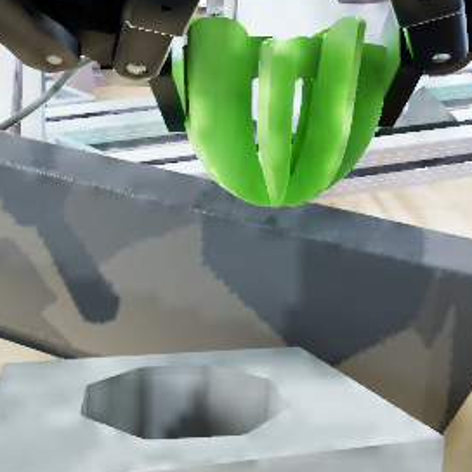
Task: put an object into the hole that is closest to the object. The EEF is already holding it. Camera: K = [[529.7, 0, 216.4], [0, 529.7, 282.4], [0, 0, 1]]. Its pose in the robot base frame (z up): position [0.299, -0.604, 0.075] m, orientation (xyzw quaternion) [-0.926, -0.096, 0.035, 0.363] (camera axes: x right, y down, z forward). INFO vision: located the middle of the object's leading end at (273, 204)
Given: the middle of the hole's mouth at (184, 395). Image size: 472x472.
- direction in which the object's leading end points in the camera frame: [-0.01, 0.93, 0.38]
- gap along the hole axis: 54 mm
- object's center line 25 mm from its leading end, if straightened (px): (276, 122)
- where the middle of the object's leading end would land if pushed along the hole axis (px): (267, 371)
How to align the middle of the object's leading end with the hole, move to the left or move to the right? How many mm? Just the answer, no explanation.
left, 25 mm
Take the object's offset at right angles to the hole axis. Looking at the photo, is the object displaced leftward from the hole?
No
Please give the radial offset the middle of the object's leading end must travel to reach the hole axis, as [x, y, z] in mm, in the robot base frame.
[-21.8, -23.1, 15.2]
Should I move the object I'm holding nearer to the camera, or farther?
I should move it nearer.
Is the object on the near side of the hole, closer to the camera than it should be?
No
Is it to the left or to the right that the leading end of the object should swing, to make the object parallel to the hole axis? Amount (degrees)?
0°
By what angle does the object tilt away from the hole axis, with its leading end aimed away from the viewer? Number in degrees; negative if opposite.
14
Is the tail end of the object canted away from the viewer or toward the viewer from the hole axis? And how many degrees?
toward, 14°
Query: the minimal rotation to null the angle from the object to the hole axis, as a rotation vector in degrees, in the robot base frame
[-14, -2, 0]
